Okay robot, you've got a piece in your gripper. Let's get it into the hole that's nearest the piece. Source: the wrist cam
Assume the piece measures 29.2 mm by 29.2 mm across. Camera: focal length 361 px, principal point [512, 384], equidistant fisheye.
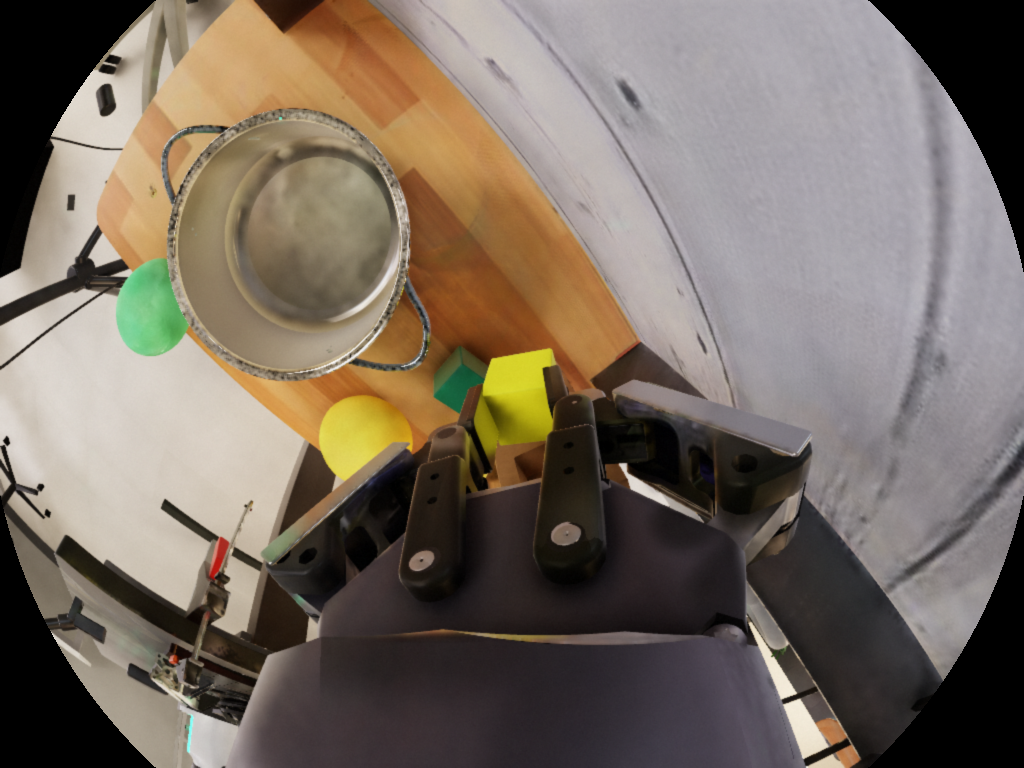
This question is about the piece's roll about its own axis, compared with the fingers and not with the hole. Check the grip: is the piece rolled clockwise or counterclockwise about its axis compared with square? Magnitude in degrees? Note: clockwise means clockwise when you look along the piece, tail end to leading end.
10.1 deg clockwise
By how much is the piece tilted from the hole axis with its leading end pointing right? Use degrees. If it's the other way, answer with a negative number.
-7.1
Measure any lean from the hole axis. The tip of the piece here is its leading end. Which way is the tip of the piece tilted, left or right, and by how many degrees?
Left, 7.1 degrees
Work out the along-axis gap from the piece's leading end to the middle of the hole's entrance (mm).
18.5
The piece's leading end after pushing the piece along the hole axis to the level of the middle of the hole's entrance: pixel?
[546, 446]
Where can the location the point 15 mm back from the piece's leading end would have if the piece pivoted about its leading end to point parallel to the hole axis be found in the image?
[521, 397]
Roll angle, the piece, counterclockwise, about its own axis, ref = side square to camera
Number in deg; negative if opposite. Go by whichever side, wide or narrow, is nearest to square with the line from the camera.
-16.3
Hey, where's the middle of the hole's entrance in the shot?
[553, 466]
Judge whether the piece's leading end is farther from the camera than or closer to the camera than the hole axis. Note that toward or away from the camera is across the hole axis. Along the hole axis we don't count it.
Farther
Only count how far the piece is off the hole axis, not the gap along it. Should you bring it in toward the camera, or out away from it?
In toward the camera
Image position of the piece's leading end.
[533, 421]
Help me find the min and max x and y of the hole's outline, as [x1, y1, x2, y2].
[513, 428, 600, 508]
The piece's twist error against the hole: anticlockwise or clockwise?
The twist error is clockwise.
